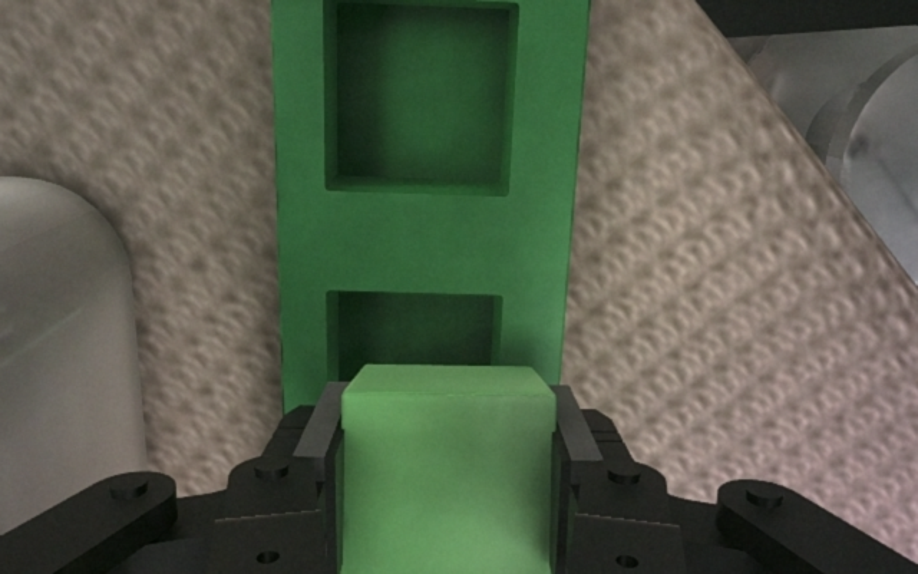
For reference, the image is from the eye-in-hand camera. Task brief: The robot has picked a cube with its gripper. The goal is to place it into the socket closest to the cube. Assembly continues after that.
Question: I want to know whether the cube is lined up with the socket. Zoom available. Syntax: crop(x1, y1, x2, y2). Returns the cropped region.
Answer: crop(190, 94, 670, 574)
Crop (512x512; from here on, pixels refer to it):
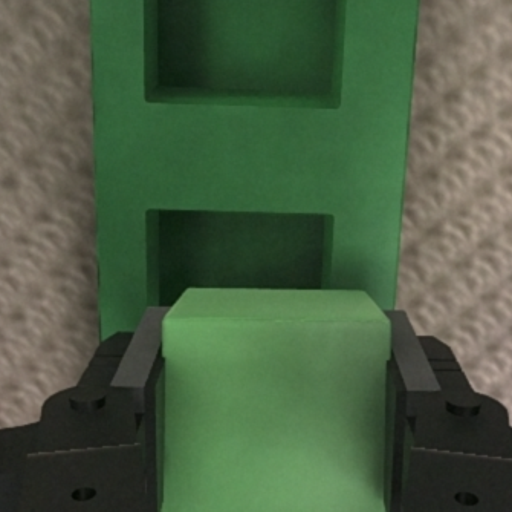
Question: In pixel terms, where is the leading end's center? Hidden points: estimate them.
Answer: [274, 378]
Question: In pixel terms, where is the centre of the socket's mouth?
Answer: [238, 299]
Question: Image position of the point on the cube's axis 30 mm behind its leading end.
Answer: [275, 421]
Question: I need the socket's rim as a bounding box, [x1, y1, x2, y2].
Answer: [145, 208, 334, 383]
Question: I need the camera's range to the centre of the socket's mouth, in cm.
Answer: 17.1 cm
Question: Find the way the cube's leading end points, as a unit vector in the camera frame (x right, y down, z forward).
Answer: [-0.02, -0.03, 1.00]
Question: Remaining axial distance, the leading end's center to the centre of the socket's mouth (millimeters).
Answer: 9 mm
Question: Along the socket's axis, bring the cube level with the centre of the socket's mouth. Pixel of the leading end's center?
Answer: [274, 357]
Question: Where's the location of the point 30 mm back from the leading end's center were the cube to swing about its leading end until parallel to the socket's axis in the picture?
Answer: [277, 466]
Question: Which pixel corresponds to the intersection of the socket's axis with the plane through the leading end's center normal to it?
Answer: [237, 317]
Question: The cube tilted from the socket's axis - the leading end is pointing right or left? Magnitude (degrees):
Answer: right, 1 degree
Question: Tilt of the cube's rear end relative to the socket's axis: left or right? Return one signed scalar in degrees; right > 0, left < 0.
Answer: -1
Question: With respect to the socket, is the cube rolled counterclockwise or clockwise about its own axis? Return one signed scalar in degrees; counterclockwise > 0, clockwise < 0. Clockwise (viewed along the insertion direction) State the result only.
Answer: 1
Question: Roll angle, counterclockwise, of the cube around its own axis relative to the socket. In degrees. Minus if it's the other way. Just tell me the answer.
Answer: 1
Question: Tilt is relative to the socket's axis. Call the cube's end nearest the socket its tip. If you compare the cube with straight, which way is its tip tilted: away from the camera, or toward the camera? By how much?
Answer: Away from the camera, 15 degrees
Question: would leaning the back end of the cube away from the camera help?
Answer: yes
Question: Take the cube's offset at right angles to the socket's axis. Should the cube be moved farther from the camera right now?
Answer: No
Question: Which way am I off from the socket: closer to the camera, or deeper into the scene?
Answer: Deeper into the scene.
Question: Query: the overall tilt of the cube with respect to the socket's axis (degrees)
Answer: 15 degrees
